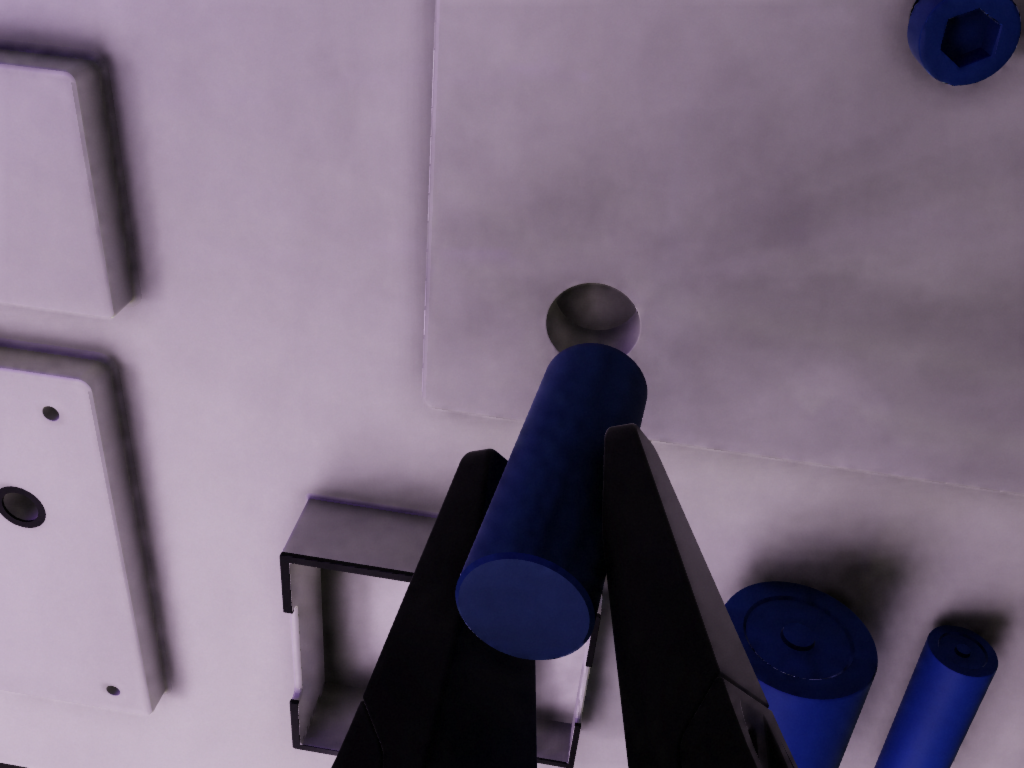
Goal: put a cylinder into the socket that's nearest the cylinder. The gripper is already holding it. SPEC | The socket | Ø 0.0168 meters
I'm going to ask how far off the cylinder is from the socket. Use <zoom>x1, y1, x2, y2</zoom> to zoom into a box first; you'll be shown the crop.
<zoom>380, 210, 890, 720</zoom>
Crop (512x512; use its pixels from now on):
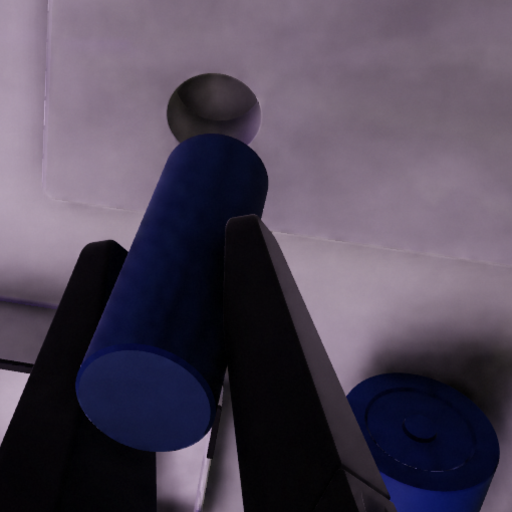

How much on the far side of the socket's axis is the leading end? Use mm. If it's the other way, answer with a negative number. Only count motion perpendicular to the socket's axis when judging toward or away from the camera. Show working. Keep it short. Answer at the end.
Leading end at [216, 178], socket at [213, 116]
Gap along the axis ≈ 27.4 mm
Pushed straight in, it lands at [226, 96]
Its miss has a component of 21.5 px closer to the camera
Scale that way ≈ 4.95 px/mm
Offset = 21.5 / 4.95 = 4.3 mm
Answer: -4.3

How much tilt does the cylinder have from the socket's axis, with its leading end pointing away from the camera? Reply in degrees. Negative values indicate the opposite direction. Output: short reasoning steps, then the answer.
If it were straight, the cylinder would be seen about 32° from end-on
It's seen about 32° from end-on
Its rear end leans 32 - 32 = 0°
Answer: 0

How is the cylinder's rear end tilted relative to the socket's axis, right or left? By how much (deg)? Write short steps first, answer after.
Leading end at [216, 178]
30 mm back along its center line: [177, 297]
If it were straight, that would be at [200, 302]
The difference has a component of 23.5 px left
At about 7.84 px/mm, that's 23.5 / 7.84 = 3.0 mm
Its rear end leans asin(3.0 / 30) = 6° that way, so its leading end points right
Answer: 6° left

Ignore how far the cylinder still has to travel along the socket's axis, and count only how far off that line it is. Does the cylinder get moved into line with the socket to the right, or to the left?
left

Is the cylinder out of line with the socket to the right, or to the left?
right
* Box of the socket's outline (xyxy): [167, 74, 260, 156]
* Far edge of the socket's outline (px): [208, 156]
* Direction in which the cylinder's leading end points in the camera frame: [0.24, -0.51, 0.83]
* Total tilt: 6°
